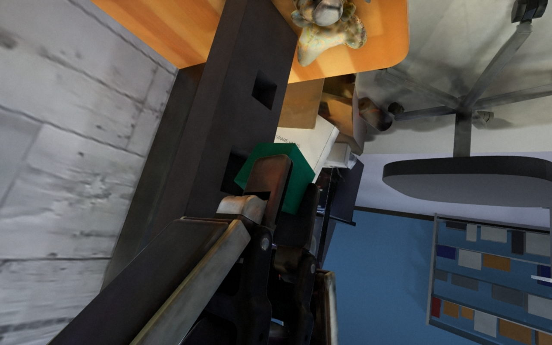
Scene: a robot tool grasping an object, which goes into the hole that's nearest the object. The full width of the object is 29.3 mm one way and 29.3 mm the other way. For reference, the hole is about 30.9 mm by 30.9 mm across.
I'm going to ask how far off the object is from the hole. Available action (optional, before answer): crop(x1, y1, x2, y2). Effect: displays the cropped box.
crop(220, 100, 340, 220)
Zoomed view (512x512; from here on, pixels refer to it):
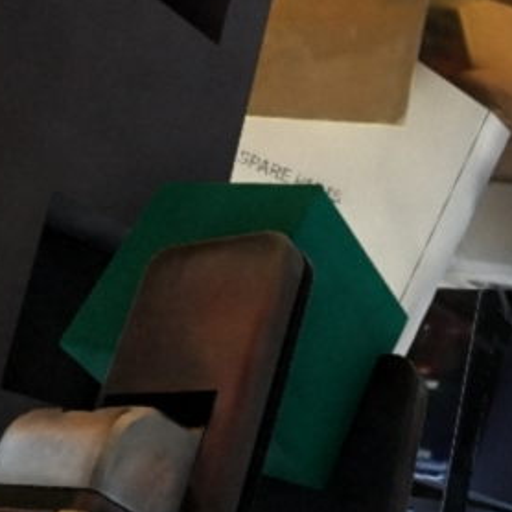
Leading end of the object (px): (167, 319)
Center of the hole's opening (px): (101, 316)
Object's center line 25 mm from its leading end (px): (298, 338)
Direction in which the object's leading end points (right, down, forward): [-0.74, -0.10, 0.66]
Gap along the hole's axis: 14.8 mm
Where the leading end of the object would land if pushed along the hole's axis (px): (101, 315)

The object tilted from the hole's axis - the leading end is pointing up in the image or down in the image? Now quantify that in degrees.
Up, 4°

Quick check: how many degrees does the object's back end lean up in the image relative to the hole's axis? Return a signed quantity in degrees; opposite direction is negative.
-4

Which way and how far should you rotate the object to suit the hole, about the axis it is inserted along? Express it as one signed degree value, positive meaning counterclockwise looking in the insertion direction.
+19°

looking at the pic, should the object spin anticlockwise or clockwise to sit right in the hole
anticlockwise

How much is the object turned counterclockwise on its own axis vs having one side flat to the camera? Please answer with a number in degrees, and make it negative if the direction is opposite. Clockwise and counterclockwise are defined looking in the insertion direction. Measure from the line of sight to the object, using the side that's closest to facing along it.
-30
